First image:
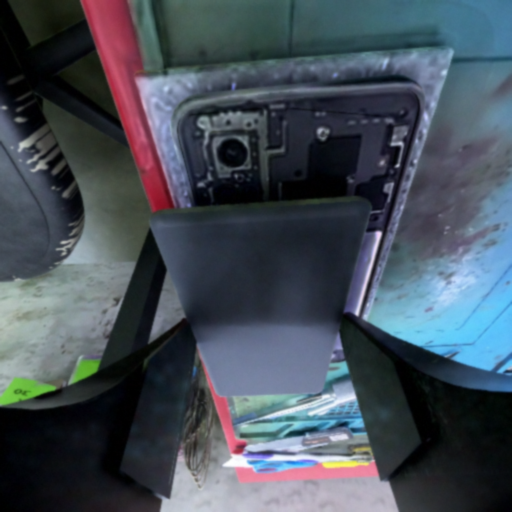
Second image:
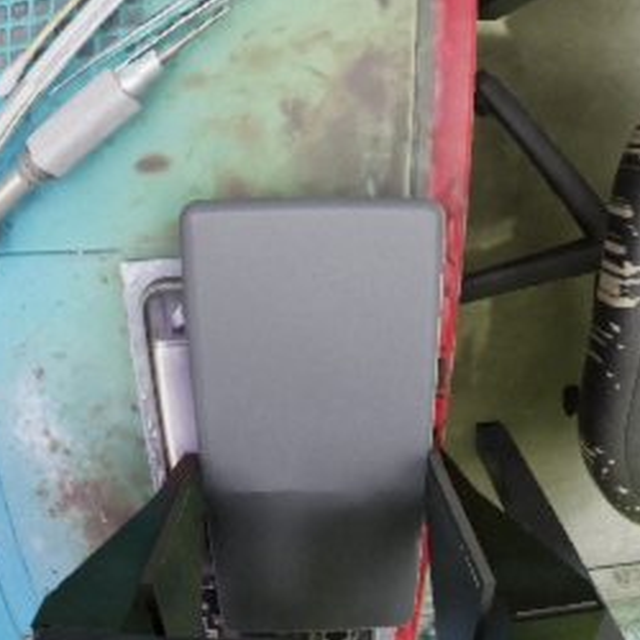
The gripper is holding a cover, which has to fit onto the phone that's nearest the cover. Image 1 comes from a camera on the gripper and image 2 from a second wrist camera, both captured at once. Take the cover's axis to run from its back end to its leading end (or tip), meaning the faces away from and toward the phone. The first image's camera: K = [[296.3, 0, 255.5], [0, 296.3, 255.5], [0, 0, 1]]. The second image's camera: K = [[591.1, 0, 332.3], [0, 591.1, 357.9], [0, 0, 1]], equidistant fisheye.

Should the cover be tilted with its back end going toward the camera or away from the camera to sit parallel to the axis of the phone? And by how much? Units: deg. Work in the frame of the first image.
Toward, 1.2°

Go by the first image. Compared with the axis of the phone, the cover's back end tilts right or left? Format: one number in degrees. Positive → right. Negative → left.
-1.2

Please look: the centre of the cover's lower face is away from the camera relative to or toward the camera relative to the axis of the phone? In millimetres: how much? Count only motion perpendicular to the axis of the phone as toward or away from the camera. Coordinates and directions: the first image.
Away, 9 mm

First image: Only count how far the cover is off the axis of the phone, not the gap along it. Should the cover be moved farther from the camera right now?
No
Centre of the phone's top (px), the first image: (295, 308)
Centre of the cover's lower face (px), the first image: (265, 331)
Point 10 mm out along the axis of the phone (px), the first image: (298, 326)
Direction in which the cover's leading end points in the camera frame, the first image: [-0.02, -0.71, 0.71]
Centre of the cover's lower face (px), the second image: (315, 454)
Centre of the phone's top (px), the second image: (268, 471)
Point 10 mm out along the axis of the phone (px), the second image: (266, 489)
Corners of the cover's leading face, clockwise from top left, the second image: (177, 200), (445, 197), (413, 624), (223, 629)
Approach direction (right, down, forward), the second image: [-0.03, -0.37, 0.93]
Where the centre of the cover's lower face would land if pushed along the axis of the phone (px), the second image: (315, 445)
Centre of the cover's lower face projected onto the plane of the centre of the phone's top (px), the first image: (264, 322)
